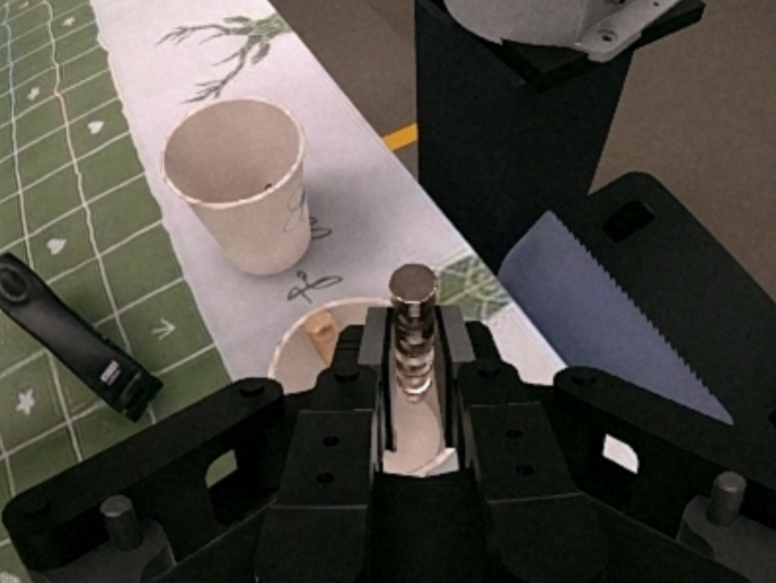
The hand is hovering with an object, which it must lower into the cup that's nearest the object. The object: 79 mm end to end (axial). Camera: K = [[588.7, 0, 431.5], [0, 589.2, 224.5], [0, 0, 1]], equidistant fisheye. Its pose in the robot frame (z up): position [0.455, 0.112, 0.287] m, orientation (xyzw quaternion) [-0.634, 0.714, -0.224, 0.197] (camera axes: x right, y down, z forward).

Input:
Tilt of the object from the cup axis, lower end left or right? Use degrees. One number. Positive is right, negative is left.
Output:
-1
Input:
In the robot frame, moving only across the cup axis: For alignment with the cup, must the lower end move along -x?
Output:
No
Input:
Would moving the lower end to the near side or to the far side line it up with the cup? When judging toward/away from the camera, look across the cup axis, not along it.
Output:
Far side
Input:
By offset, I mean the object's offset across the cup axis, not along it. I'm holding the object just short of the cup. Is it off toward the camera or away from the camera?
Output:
It's off toward the camera.
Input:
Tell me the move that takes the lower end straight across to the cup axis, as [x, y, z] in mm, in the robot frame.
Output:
[6.5, 17.3, 0.0]
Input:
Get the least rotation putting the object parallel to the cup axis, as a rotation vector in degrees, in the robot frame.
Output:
[-1, -1, 0]
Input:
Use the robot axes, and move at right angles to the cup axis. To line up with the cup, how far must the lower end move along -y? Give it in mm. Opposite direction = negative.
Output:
-17.3
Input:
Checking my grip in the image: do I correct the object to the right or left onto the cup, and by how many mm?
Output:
Left, 16.6 mm
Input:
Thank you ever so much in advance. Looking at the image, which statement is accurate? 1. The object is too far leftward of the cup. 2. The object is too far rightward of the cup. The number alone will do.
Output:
2
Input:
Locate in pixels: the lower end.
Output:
[414, 394]
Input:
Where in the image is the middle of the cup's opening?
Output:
[366, 387]
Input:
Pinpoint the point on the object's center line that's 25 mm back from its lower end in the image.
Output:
[414, 368]
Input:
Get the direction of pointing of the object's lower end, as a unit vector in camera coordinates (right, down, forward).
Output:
[-0.02, 0.59, 0.81]
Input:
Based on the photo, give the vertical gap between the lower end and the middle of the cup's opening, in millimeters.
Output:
5.5
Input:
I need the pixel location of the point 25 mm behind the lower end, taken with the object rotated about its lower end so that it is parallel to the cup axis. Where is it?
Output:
[412, 369]
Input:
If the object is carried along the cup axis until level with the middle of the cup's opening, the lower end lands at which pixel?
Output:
[415, 399]
